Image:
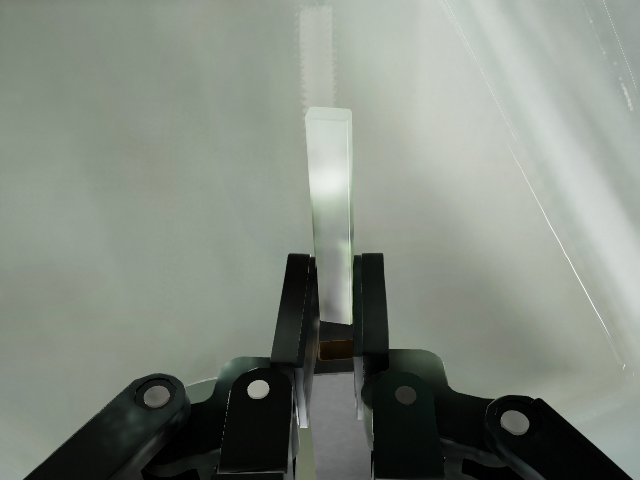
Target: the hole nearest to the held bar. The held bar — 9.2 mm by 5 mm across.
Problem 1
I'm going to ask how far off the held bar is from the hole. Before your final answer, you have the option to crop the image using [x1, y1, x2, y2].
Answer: [270, 220, 450, 400]
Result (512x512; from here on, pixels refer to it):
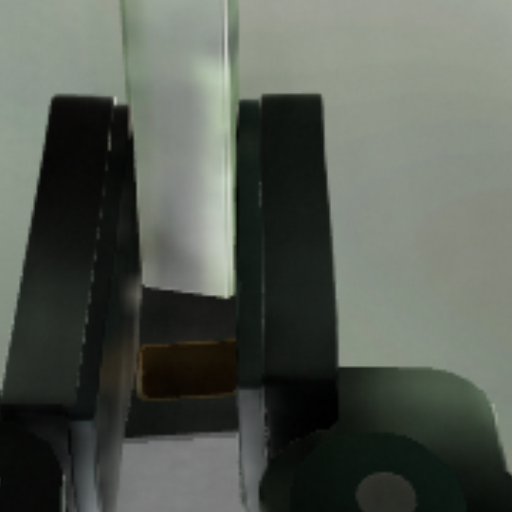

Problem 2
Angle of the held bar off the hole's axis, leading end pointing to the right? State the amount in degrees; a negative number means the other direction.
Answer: 0

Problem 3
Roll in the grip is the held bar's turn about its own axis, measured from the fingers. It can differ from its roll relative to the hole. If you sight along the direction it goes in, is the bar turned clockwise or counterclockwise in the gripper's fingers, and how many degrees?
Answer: Clockwise, 11 degrees

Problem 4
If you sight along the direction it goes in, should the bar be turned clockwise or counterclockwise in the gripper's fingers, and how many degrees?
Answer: Counterclockwise, 11 degrees

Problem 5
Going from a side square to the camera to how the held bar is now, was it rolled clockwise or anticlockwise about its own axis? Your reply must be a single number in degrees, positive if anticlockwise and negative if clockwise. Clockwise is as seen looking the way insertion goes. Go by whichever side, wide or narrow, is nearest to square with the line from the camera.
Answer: -13

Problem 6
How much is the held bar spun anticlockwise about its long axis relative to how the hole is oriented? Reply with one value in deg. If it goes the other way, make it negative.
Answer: -15

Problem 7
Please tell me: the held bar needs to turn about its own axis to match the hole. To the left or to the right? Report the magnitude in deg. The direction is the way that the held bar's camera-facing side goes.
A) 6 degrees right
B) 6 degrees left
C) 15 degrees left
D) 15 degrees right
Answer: D

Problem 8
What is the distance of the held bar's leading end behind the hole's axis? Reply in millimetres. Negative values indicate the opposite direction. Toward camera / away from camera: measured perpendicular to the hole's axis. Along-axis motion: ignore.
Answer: 2.3

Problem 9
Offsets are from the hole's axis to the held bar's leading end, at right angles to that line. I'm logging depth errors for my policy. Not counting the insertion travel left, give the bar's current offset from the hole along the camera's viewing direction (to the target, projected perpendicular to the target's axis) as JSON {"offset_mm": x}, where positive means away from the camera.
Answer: {"offset_mm": 2.3}

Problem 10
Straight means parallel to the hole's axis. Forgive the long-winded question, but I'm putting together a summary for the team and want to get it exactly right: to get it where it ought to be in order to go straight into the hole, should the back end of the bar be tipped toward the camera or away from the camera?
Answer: Away

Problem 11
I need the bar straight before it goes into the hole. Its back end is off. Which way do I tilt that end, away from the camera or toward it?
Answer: Away from the camera.

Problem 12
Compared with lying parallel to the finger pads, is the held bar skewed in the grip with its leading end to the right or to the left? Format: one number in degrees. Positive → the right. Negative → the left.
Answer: 0
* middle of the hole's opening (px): (197, 369)
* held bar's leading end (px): (191, 275)
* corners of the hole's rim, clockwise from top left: (139, 347), (251, 340), (257, 391), (142, 399)
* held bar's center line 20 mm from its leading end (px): (184, 113)
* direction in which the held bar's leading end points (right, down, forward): [0.05, 0.77, 0.63]
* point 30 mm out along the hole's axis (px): (185, 128)
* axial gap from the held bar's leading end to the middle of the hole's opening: 10.3 mm
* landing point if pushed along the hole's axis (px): (195, 352)
